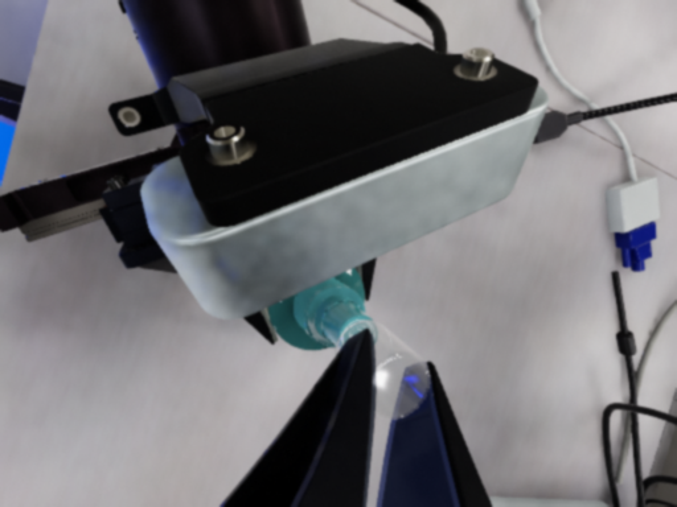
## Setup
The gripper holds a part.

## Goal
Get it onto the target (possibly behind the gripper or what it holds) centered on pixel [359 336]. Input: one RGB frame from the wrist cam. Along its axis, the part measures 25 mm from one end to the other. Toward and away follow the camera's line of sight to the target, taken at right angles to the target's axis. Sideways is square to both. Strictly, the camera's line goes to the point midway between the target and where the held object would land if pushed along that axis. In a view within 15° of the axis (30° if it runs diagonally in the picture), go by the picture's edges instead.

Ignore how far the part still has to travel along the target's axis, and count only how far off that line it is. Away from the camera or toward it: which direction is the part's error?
Away from the camera.
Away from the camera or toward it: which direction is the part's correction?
Toward the camera.
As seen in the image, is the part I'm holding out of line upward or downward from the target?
downward
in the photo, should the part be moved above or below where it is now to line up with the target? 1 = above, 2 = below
1
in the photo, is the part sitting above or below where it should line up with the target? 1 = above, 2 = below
2
